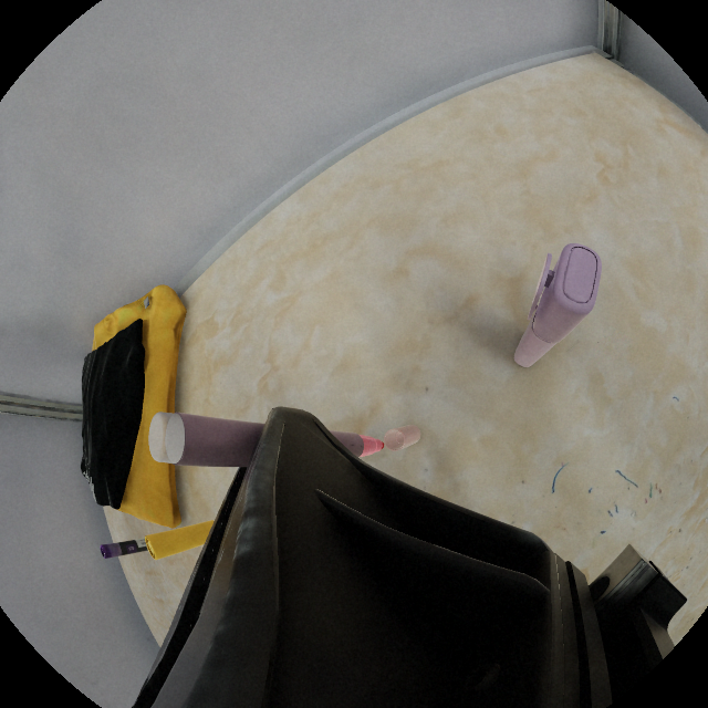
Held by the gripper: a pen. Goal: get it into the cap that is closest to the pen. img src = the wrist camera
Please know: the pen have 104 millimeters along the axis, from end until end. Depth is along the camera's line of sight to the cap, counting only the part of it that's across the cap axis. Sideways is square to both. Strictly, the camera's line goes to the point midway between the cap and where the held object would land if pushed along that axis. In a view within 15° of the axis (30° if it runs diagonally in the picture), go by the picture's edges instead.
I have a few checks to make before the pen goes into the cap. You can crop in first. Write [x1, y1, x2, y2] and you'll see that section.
[310, 380, 430, 500]
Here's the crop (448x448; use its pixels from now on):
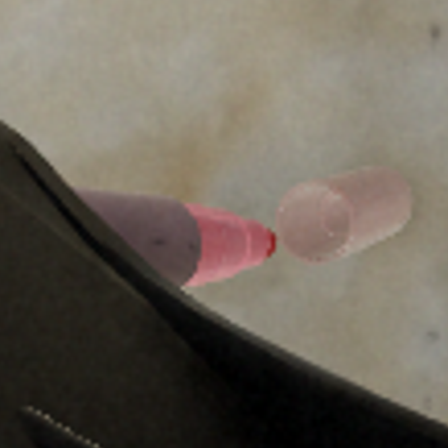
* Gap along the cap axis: 0.0230 m
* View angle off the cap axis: 17.1°
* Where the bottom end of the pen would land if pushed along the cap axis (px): [319, 225]
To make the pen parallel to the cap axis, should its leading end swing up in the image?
Yes
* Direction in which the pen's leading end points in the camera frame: [0.54, 0.24, 0.81]
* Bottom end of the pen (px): [269, 242]
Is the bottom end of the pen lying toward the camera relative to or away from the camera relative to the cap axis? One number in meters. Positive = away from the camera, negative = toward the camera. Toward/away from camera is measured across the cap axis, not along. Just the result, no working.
-0.0006
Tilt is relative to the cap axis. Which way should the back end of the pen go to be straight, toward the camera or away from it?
Toward the camera, by 6.6°.
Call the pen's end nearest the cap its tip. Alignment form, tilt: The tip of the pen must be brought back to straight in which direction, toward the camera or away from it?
The tip must be brought back 6.6° away from the camera.
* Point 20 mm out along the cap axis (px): [271, 237]
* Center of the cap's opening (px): [314, 223]
